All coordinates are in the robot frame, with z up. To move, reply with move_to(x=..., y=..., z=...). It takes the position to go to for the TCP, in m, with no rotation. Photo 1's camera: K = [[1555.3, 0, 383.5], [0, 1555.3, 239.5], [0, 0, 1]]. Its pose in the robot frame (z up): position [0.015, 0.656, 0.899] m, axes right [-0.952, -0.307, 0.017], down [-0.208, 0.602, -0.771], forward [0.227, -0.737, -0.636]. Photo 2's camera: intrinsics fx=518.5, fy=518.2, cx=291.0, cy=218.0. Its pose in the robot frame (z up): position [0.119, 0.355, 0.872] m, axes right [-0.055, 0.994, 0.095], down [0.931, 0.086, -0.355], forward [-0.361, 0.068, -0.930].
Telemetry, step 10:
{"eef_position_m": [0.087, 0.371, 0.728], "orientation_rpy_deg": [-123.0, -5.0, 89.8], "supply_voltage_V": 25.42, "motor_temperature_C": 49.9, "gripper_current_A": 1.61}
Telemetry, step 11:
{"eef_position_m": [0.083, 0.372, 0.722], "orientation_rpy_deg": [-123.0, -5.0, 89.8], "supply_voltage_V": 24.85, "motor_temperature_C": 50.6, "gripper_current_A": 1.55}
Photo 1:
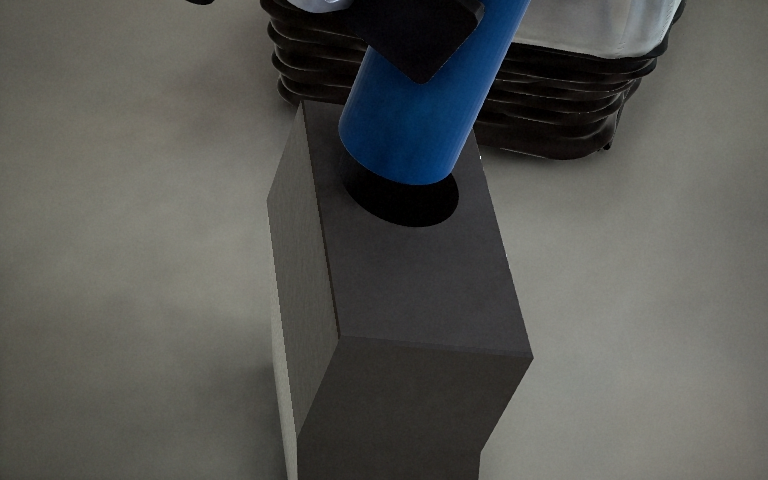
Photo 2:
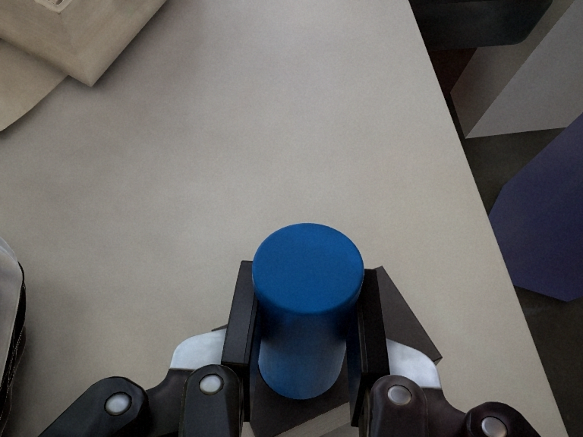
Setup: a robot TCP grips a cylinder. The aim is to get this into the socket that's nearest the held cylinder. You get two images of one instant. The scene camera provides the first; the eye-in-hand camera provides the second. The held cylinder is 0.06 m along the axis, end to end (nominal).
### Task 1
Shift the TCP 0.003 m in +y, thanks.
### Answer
move_to(x=0.083, y=0.375, z=0.722)
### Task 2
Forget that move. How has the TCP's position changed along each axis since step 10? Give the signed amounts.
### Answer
[-0.004, 0.001, -0.006]
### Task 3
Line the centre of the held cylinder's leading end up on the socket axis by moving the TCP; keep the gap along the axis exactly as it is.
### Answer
move_to(x=0.079, y=0.372, z=0.721)
